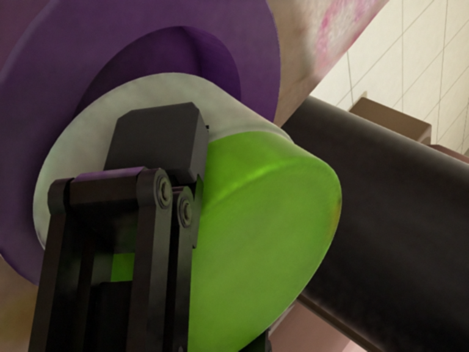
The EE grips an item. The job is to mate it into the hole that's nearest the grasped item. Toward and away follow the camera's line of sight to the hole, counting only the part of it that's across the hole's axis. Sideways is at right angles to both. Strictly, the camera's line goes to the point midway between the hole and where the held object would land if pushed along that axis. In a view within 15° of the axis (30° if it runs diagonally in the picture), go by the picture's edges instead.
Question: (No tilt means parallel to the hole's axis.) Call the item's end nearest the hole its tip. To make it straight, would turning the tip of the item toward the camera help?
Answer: Yes
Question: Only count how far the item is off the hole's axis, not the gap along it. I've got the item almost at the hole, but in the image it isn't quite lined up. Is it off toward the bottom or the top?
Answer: bottom
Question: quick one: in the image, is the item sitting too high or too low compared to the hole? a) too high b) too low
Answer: b
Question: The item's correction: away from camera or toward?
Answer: Away from the camera.
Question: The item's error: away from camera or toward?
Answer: Toward the camera.
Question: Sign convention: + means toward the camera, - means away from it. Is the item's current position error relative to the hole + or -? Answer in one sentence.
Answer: The error is +.
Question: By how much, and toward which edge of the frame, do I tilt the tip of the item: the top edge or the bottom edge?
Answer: 8° toward the bottom edge
